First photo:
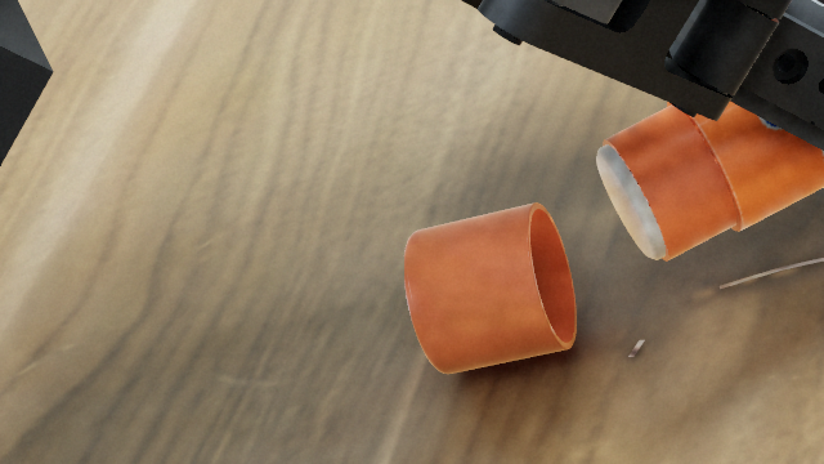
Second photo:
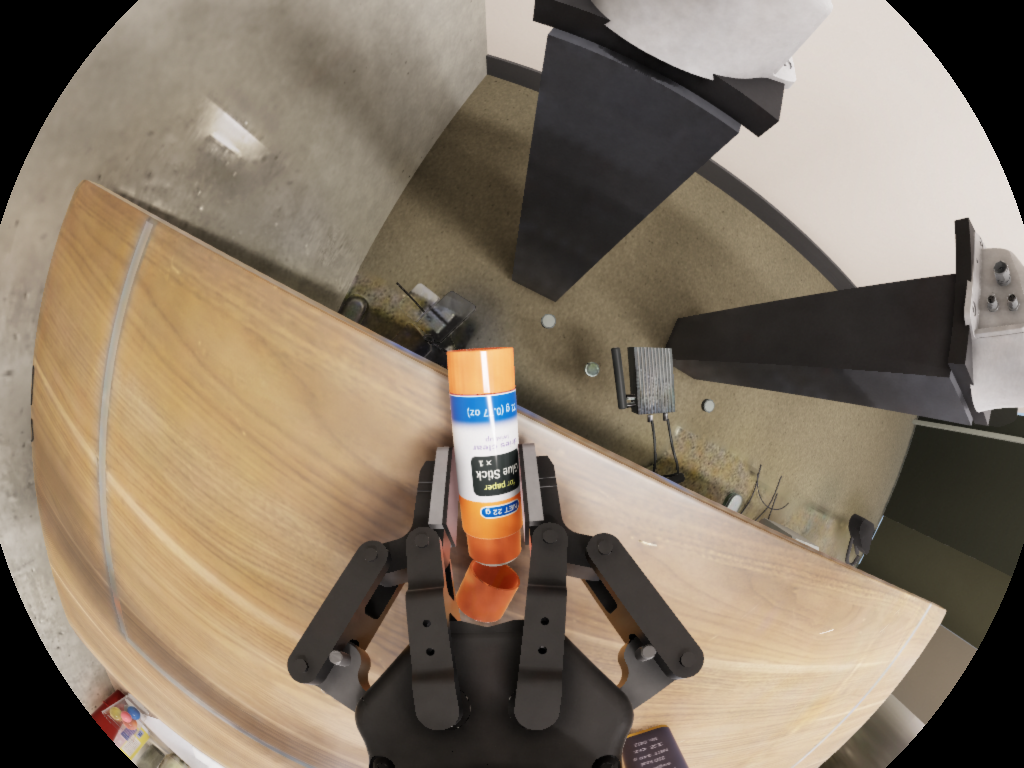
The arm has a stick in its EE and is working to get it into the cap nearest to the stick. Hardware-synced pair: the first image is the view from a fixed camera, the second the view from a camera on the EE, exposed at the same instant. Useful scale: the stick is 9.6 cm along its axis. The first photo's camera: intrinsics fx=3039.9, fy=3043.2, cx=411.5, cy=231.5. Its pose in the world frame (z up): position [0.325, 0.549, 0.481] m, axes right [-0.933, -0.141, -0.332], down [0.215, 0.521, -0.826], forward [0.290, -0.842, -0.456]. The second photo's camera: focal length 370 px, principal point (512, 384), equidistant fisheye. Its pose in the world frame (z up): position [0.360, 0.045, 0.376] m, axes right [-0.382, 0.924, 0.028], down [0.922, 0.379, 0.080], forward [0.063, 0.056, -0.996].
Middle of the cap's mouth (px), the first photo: (553, 275)
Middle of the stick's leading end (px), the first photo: (623, 206)
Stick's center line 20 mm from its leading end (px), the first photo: (720, 156)
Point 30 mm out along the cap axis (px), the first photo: (711, 240)
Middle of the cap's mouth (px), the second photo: (495, 573)
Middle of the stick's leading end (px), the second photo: (495, 553)
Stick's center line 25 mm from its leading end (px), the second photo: (491, 508)
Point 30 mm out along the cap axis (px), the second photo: (518, 526)
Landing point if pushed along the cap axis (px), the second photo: (483, 577)
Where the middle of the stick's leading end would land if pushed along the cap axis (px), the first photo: (543, 224)

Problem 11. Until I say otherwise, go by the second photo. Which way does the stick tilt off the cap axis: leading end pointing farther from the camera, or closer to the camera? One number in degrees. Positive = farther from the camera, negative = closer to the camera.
9

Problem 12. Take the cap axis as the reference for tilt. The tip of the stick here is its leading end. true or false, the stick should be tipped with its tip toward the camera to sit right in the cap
true

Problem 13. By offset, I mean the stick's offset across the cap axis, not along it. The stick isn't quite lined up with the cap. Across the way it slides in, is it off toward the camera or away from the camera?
toward

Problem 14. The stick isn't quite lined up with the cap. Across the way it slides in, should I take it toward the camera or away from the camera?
away
